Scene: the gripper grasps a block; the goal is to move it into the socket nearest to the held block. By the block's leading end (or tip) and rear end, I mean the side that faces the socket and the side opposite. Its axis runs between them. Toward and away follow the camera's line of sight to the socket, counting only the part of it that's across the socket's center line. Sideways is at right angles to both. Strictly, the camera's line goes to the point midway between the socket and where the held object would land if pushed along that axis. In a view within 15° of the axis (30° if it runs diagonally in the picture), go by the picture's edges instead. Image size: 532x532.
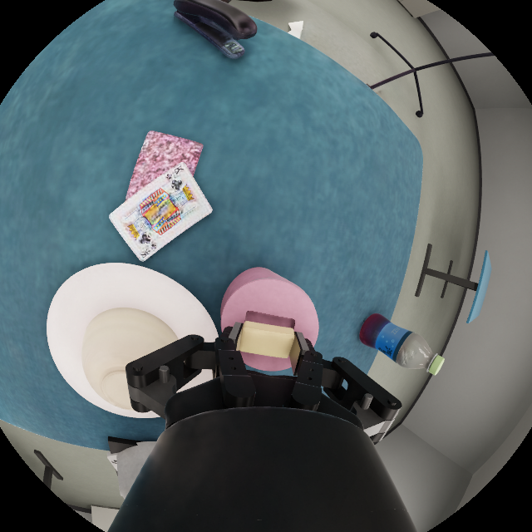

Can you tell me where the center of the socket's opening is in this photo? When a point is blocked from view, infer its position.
(268, 328)
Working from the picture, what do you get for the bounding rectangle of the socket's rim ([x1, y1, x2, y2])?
[242, 309, 295, 346]
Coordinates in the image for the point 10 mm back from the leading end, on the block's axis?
(266, 341)
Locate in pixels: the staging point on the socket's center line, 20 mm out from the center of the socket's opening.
(264, 336)
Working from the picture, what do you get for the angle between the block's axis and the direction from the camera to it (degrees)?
33
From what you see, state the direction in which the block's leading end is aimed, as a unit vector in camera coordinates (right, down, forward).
[0.04, -0.25, 0.97]
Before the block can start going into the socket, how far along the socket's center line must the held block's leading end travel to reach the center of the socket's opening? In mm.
Can't tell exactly at this size: probably 2 to 22 mm. A closer look would settle it.
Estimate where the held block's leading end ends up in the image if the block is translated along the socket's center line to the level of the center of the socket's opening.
(268, 331)
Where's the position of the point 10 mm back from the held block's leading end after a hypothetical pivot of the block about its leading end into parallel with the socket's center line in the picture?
(265, 339)
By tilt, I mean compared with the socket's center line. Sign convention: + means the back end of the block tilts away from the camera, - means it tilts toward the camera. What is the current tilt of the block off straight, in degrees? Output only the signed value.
+9
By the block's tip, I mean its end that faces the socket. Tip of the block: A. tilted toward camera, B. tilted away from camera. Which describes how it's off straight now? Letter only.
A
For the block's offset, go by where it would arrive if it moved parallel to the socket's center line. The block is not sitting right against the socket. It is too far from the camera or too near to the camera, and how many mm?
Too far from the camera, by 2.8 mm.
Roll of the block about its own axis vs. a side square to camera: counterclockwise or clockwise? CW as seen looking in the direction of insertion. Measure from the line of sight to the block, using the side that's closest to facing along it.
Clockwise
